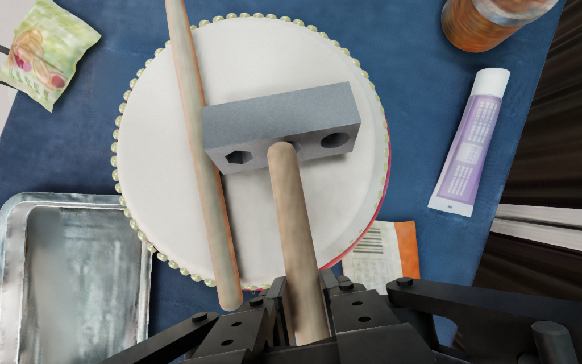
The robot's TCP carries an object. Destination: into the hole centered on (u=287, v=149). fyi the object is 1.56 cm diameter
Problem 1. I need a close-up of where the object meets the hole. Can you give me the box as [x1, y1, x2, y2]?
[200, 100, 360, 260]
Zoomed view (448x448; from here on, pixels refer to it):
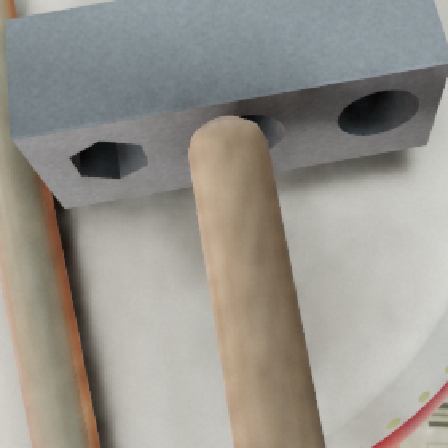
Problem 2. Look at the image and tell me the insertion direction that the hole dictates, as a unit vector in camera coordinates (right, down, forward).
[-0.16, -0.91, 0.38]
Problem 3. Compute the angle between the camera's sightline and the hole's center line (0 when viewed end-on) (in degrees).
60.6°
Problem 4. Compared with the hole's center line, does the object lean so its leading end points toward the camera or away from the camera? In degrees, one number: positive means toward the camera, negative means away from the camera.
5.7
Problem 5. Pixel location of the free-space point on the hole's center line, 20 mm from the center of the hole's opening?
[259, 222]
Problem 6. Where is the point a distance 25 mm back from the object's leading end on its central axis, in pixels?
[244, 246]
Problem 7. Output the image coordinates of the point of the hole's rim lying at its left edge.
[203, 144]
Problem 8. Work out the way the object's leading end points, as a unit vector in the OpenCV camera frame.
[-0.17, -0.94, 0.29]
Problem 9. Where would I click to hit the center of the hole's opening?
[244, 137]
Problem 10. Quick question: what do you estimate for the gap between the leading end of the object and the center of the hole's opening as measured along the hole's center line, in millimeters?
3.1 mm
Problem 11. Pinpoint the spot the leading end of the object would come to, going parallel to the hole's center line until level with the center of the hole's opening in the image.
[221, 111]
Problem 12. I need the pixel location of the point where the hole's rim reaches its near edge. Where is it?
[241, 116]
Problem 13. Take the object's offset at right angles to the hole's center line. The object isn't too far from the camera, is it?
No, it isn't.
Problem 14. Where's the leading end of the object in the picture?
[224, 125]
